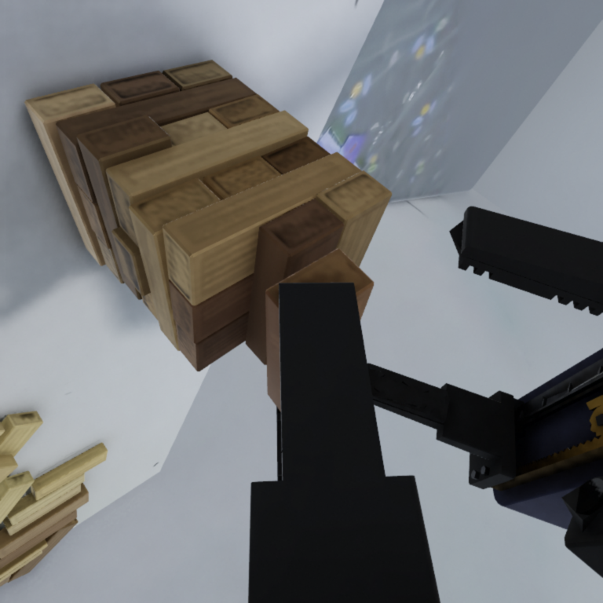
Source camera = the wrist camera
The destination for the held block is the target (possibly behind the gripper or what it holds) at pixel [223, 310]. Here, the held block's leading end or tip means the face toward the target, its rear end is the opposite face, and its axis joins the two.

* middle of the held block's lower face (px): (295, 334)
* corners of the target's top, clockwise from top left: (192, 308), (253, 273), (248, 312), (195, 345)
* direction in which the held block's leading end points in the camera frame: [-0.61, -0.69, 0.39]
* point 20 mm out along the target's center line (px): (263, 354)
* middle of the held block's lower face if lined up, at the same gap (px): (270, 361)
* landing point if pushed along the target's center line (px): (247, 284)
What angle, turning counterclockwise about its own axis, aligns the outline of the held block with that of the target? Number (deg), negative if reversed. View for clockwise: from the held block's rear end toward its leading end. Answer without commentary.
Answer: -7
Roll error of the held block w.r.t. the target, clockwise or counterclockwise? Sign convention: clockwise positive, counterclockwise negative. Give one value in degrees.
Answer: -7
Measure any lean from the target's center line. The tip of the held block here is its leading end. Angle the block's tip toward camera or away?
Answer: toward
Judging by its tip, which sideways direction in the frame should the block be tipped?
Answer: Left
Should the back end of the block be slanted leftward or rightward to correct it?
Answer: It should be slanted rightward.
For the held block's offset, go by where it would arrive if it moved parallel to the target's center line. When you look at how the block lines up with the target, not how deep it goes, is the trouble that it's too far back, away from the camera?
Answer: No
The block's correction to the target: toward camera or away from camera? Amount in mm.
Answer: Away from camera, 2.7 mm.
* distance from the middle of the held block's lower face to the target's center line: 11.5 mm
